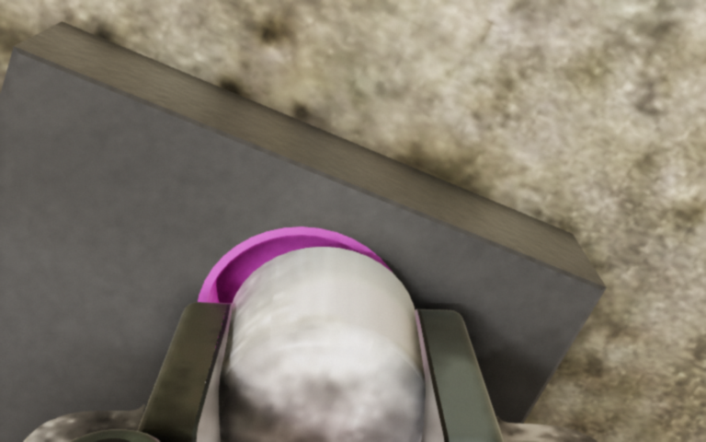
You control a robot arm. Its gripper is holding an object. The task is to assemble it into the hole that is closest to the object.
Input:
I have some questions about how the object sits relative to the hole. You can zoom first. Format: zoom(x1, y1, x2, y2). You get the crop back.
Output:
zoom(100, 2, 540, 442)
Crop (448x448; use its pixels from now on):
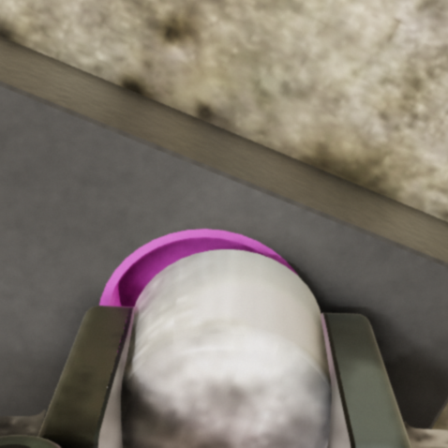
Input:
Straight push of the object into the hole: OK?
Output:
Not yet. Tilt the object's rear end 3.3 degrees nearer to the camera, pivoting on its leading end. Move the object 3.2 mm to the left and 1.9 mm further from the camera. Then slide it straight in.
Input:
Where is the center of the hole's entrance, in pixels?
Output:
[206, 329]
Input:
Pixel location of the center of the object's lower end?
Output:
[226, 334]
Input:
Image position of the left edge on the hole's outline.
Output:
[105, 322]
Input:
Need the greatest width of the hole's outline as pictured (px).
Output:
200 px
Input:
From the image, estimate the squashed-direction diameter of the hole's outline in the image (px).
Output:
174 px
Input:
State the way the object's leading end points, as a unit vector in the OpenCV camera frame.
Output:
[-0.03, -0.44, 0.90]
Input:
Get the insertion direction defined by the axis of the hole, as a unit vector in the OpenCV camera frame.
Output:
[-0.01, -0.38, 0.92]
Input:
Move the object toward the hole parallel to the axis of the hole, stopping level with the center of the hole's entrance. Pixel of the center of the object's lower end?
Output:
[227, 319]
